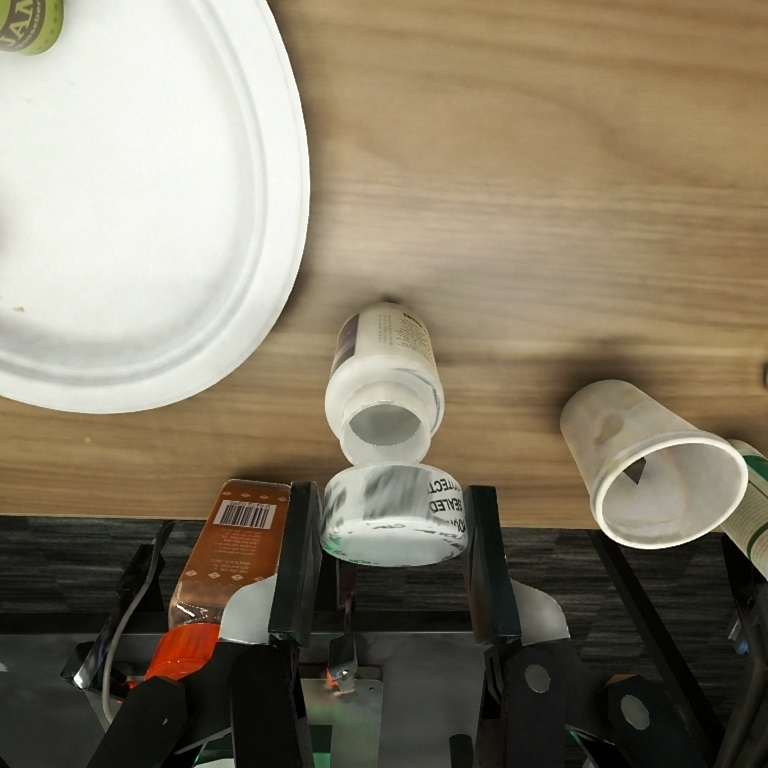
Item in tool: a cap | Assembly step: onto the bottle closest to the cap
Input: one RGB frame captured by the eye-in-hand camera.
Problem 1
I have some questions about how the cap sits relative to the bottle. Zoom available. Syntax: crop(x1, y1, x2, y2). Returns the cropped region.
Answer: crop(260, 350, 500, 590)
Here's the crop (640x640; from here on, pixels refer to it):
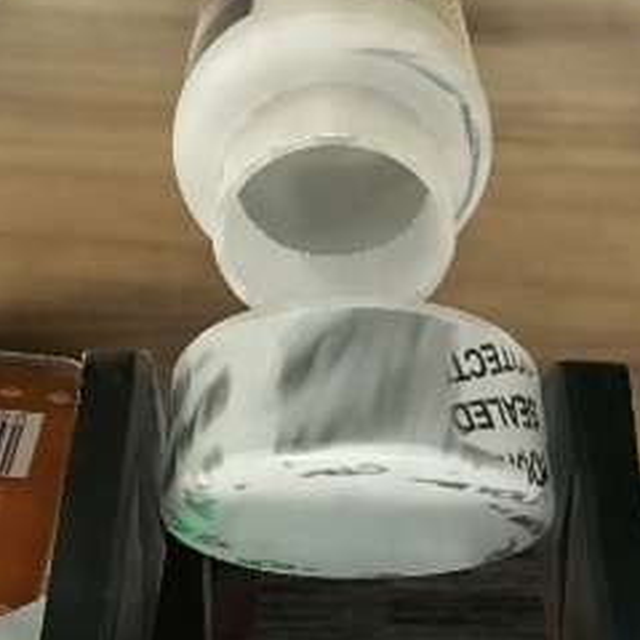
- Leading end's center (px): (354, 373)
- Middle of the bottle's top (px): (334, 239)
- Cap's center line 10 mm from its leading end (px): (354, 464)
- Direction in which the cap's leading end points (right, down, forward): [0.01, -0.79, 0.61]
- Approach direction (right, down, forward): [-0.01, -0.47, 0.88]
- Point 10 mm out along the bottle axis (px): (335, 288)
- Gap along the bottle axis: 0.0255 m
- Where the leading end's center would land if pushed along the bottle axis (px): (349, 235)
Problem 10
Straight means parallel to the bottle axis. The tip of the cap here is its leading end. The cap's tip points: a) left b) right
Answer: b
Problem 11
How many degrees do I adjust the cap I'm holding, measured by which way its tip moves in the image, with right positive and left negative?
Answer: -2°
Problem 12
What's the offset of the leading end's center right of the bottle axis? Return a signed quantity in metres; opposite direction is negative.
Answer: 0.0019
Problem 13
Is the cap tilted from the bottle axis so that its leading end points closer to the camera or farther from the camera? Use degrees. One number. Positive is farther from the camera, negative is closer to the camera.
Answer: -24
